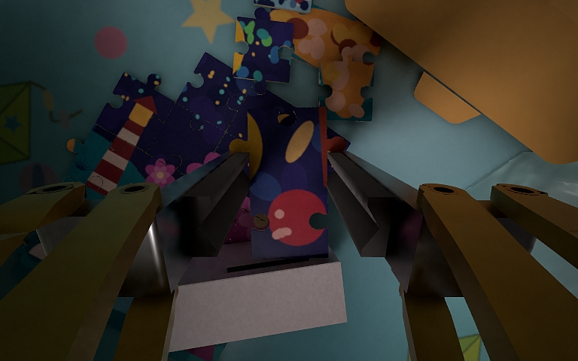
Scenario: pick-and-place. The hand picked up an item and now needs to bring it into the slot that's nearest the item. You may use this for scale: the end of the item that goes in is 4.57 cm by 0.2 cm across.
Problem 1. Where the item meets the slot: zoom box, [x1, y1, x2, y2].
[160, 80, 420, 340]
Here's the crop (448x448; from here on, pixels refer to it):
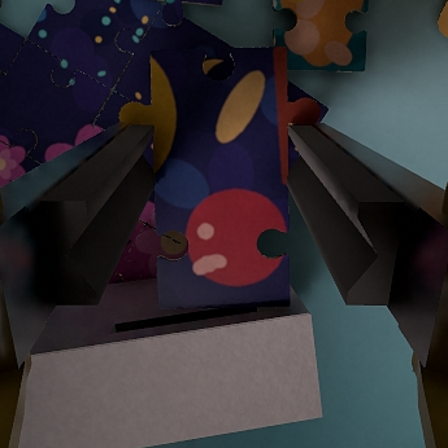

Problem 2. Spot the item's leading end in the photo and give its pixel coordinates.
(224, 307)

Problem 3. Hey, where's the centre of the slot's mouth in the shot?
(186, 317)

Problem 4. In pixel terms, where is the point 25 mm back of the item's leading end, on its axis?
(222, 235)

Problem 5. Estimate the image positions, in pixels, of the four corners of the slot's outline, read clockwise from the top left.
(114, 323), (256, 302), (259, 311), (110, 333)

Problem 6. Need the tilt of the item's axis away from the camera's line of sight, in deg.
68°

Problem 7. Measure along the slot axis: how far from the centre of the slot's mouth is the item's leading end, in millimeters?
2 mm

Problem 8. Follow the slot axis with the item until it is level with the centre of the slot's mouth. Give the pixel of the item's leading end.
(224, 313)

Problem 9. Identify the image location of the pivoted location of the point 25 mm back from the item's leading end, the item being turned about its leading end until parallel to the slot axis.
(215, 236)

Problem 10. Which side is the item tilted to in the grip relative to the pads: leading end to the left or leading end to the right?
right

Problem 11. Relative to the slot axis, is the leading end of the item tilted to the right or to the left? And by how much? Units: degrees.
left, 6°

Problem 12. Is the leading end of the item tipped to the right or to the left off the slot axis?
left

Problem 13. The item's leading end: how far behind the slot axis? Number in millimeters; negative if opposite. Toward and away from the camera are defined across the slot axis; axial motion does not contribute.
-2

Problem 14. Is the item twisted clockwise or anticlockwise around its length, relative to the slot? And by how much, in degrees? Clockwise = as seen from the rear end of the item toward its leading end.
clockwise, 4°

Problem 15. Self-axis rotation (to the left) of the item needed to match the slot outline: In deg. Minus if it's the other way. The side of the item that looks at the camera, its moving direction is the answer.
-4
